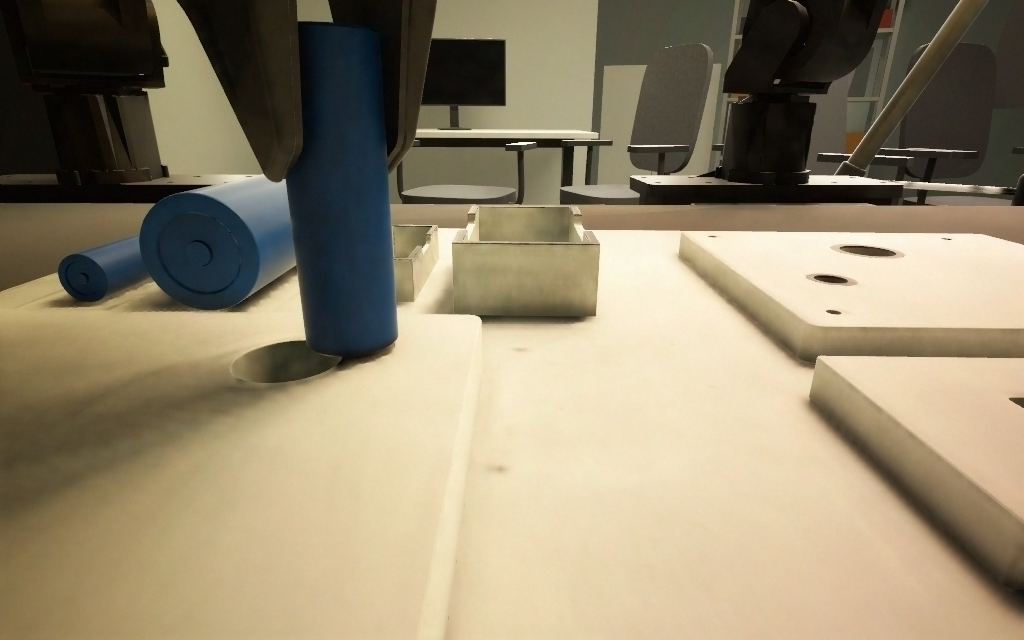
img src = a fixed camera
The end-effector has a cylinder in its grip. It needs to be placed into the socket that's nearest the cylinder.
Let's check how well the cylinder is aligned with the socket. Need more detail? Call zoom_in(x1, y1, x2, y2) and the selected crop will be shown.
zoom_in(50, 0, 610, 560)
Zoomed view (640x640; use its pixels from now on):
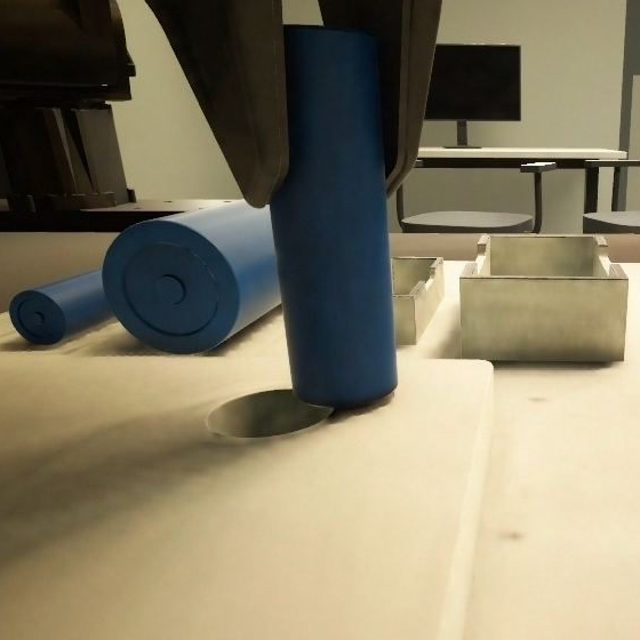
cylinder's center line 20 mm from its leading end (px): [334, 259]
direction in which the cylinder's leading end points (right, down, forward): [-0.01, 0.93, 0.36]
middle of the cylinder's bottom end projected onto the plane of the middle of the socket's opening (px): [347, 394]

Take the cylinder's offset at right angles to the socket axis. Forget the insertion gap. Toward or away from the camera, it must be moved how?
Toward the camera
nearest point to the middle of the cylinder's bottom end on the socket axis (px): [271, 404]

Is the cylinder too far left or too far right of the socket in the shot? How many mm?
Right, 10.8 mm

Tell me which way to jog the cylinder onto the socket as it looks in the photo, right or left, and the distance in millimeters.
Left, 10.8 millimeters
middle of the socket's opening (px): [272, 410]
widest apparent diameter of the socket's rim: 128 px
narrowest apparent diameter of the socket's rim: 45 px

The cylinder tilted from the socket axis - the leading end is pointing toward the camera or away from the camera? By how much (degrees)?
1° away

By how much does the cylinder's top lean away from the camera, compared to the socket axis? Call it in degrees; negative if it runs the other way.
-1
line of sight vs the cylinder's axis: 68°
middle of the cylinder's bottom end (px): [346, 388]

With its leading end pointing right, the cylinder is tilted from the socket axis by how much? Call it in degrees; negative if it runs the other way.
0
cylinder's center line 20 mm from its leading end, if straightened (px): [334, 259]
